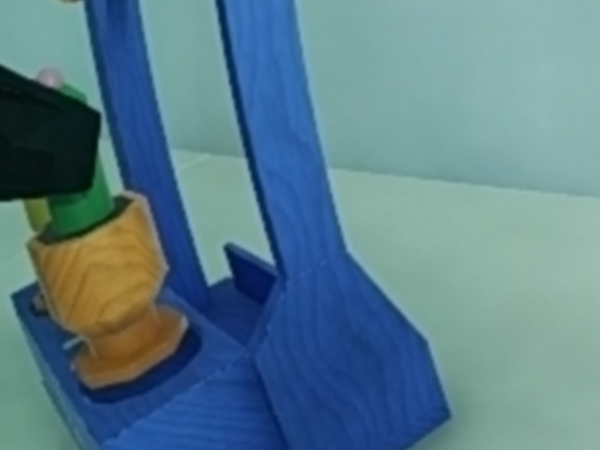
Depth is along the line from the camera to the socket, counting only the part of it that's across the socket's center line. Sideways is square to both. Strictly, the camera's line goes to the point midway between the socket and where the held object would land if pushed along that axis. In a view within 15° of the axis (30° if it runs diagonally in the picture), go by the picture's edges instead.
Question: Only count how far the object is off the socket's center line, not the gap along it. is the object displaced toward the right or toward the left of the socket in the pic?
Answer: toward the left
